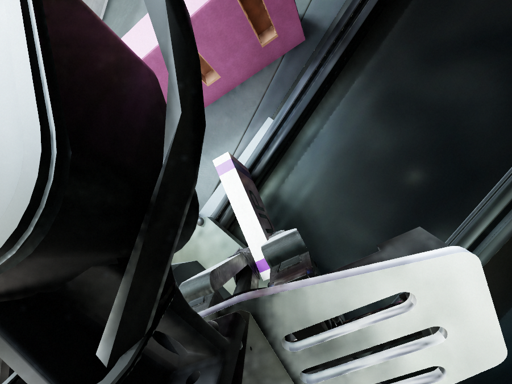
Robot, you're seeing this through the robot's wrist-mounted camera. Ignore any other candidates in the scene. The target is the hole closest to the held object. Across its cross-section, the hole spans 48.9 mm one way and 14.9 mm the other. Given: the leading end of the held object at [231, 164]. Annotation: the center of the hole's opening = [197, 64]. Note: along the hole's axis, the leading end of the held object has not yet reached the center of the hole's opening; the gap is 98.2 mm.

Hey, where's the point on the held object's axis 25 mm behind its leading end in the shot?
[243, 190]

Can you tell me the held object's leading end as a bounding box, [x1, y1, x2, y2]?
[212, 151, 247, 175]

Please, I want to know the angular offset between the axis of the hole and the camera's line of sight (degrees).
44

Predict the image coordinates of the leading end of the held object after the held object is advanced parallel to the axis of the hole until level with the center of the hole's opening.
[200, 71]

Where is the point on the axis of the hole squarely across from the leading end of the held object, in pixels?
[230, 161]

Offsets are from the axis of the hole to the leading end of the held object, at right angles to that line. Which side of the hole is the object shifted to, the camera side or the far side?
The far side, 7 mm.

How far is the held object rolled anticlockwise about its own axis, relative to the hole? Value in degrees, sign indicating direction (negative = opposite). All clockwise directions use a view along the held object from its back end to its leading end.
-8

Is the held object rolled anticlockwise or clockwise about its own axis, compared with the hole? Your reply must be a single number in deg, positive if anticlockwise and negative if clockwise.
-8

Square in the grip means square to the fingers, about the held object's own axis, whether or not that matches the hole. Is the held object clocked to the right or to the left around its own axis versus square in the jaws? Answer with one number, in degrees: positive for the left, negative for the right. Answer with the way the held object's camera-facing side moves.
0

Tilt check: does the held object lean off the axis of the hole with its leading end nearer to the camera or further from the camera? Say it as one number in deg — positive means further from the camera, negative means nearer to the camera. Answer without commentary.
-1

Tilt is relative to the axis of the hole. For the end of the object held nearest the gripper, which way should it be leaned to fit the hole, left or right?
left

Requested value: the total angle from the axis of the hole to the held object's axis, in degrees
5
